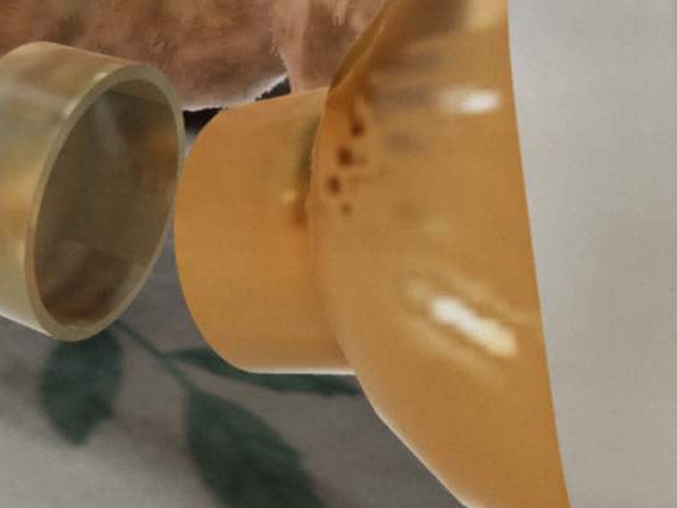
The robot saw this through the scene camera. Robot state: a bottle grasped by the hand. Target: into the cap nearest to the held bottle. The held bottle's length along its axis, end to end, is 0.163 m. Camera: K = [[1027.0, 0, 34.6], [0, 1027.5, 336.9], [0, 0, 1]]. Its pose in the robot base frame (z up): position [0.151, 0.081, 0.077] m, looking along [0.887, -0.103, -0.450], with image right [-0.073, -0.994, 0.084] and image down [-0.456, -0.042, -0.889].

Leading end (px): (259, 239)
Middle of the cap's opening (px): (111, 207)
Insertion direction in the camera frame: [-0.79, -0.33, 0.51]
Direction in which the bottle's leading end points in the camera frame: [-0.68, 0.01, 0.73]
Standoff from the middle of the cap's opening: 2.17 cm
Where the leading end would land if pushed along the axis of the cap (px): (121, 196)
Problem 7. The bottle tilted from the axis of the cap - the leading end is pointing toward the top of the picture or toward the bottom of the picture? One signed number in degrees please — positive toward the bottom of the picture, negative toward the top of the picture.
19
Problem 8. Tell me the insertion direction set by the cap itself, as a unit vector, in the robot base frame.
[0.66, 0.75, 0.00]
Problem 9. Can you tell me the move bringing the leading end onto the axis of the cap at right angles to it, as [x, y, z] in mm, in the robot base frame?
[-1.6, 1.4, -1.3]
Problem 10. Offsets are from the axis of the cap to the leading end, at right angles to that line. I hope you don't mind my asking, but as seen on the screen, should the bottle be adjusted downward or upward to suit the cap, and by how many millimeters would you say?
Downward, 2.0 mm
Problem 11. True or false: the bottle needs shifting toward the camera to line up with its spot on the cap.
True
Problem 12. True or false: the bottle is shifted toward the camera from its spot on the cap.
False
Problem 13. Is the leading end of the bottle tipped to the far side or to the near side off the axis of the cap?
Far side
